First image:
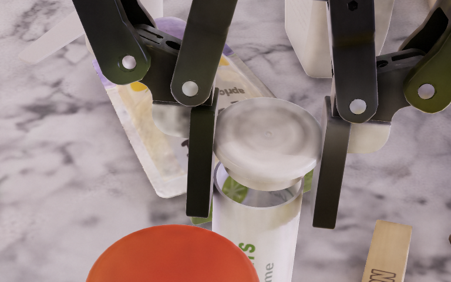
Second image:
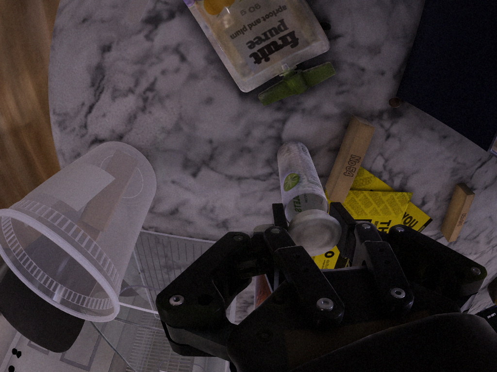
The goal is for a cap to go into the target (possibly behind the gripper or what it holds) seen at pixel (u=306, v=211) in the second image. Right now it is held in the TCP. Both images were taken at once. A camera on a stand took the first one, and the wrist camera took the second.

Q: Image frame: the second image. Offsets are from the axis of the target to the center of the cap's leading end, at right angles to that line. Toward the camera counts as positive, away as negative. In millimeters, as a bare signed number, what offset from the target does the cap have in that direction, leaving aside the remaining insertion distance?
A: -3.3

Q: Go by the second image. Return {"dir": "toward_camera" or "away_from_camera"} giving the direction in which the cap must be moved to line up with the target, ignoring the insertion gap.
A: {"dir": "toward_camera"}

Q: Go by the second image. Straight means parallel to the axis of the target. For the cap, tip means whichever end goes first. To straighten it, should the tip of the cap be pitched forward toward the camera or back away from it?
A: The tip should be pitched back away from the camera.

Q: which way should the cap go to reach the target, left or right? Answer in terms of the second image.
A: left

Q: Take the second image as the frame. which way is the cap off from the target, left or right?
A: right

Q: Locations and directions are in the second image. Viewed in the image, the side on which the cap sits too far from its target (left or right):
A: Right
